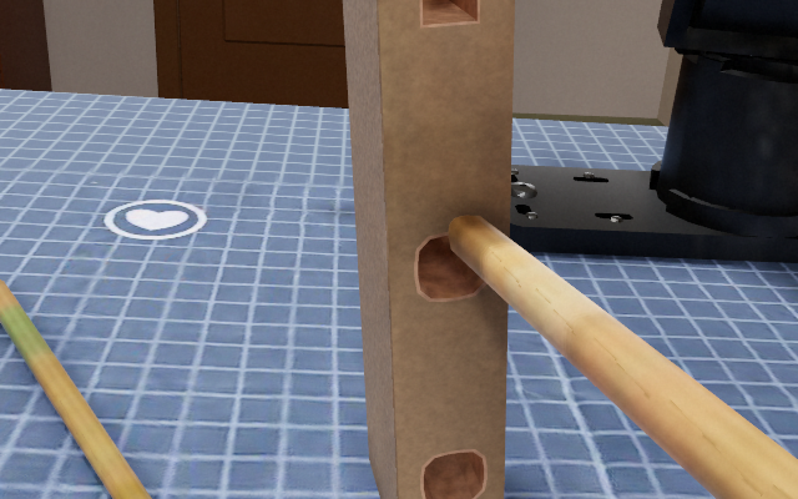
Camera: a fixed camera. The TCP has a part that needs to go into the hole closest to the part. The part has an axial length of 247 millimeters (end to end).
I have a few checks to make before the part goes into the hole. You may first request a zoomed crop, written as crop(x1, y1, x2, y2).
crop(320, 50, 580, 310)
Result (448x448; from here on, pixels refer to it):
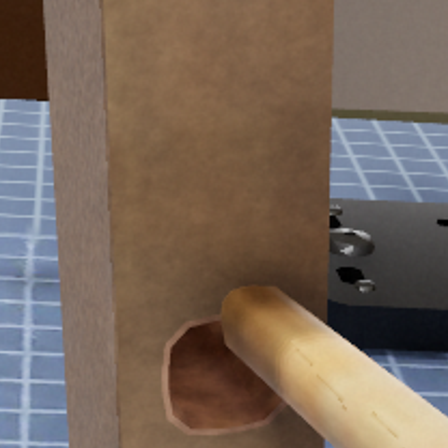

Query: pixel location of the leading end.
(246, 312)

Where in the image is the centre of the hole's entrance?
(227, 374)

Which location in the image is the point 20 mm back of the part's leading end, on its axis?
(312, 368)

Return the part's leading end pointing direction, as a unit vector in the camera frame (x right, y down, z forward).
[-0.23, -0.27, 0.93]

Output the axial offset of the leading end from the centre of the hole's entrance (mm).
2

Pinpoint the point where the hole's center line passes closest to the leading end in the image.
(232, 382)

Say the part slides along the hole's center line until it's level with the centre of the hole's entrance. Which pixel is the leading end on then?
(241, 304)

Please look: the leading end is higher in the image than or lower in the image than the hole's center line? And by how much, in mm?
8 mm higher

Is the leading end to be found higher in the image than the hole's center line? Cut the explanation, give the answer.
yes

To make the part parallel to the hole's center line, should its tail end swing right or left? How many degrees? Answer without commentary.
2° left

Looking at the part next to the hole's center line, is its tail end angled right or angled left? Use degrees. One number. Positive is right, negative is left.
2

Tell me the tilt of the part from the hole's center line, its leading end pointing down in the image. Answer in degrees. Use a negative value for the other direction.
9

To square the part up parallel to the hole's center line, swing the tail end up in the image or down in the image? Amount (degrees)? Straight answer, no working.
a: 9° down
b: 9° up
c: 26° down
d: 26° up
a
